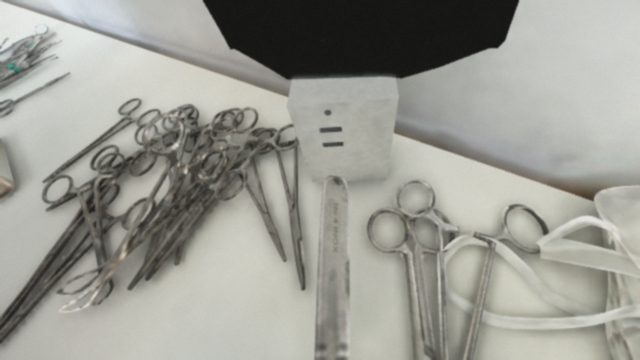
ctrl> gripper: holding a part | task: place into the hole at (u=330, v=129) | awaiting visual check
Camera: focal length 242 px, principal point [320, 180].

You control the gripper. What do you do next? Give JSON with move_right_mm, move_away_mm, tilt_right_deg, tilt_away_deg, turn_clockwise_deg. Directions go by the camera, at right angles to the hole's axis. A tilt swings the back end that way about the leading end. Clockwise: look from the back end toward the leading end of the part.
{"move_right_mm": -3.7, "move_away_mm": 2.6, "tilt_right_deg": -1, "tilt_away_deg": 4, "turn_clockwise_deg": -18}
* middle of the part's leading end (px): [335, 177]
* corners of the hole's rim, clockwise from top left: [318, 128], [341, 126], [342, 131], [319, 132]
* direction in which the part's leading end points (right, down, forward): [0.05, -0.80, 0.60]
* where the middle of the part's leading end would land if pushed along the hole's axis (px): [337, 126]
